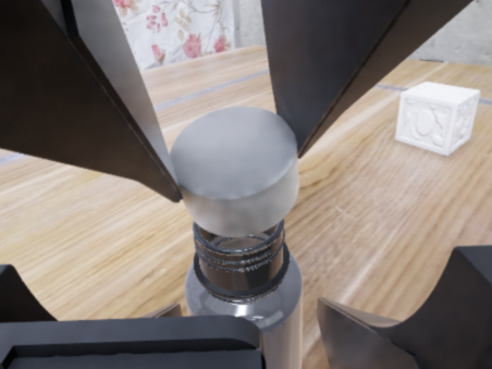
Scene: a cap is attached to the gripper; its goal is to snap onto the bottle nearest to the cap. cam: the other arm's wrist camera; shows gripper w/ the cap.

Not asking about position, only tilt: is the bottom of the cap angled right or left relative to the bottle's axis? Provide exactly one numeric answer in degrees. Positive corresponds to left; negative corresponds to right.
-5.5

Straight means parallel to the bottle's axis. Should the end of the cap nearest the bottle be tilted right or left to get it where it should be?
left

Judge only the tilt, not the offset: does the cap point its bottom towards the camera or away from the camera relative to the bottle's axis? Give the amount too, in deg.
Away, 17.9°

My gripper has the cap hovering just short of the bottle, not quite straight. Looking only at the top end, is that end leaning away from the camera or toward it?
Toward the camera.

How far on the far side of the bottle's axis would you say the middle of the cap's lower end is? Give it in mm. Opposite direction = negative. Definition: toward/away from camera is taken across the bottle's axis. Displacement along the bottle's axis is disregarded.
-6.1
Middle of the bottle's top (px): (238, 218)
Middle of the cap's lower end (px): (240, 185)
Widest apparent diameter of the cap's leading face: 116 px
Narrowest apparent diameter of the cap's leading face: 91 px
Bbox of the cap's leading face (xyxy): [184, 144, 298, 237]
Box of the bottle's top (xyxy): [192, 191, 284, 251]
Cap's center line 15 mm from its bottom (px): (233, 153)
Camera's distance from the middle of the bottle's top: 12.3 cm
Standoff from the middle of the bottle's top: 17.8 mm
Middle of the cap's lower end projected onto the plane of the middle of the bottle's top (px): (244, 228)
